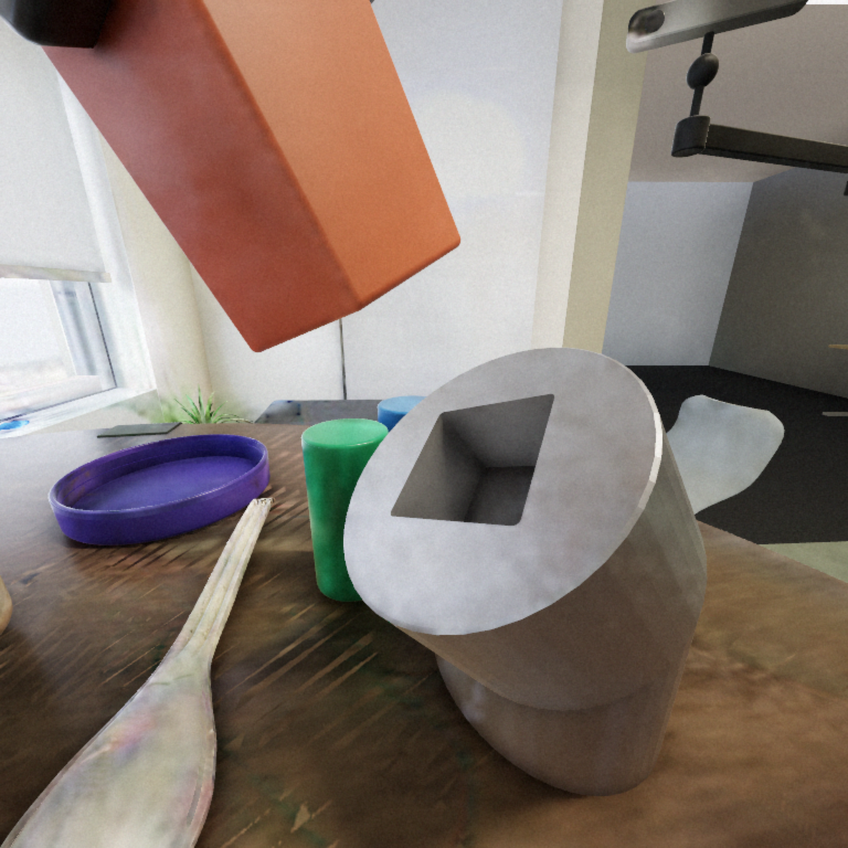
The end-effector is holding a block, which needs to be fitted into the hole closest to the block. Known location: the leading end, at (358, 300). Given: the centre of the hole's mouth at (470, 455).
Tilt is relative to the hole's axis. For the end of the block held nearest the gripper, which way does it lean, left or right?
right
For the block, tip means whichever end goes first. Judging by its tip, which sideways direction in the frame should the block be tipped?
Right
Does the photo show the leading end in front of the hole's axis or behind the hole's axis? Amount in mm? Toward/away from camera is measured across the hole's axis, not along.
Behind, 2.6 mm
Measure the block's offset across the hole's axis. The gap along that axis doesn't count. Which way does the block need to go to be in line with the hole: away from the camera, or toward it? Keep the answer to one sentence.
It needs to go toward the camera.
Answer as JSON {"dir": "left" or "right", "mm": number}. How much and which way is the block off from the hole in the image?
{"dir": "right", "mm": 1.4}
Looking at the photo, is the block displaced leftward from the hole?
No
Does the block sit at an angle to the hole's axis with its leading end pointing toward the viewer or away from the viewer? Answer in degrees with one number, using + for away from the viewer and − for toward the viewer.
-6
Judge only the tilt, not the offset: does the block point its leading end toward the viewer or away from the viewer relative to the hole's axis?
Toward
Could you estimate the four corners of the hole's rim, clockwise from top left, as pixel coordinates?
(440, 412), (556, 392), (518, 526), (388, 516)
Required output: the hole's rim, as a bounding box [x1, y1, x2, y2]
[388, 392, 556, 526]
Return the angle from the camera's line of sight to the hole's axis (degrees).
52 degrees
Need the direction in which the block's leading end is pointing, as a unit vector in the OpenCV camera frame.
[0.43, 0.81, 0.41]
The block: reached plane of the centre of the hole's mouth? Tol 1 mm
No
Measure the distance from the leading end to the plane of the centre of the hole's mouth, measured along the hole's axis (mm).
39.6 mm
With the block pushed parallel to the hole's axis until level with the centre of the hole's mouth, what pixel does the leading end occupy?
(470, 446)
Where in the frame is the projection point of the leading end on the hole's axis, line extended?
(353, 307)
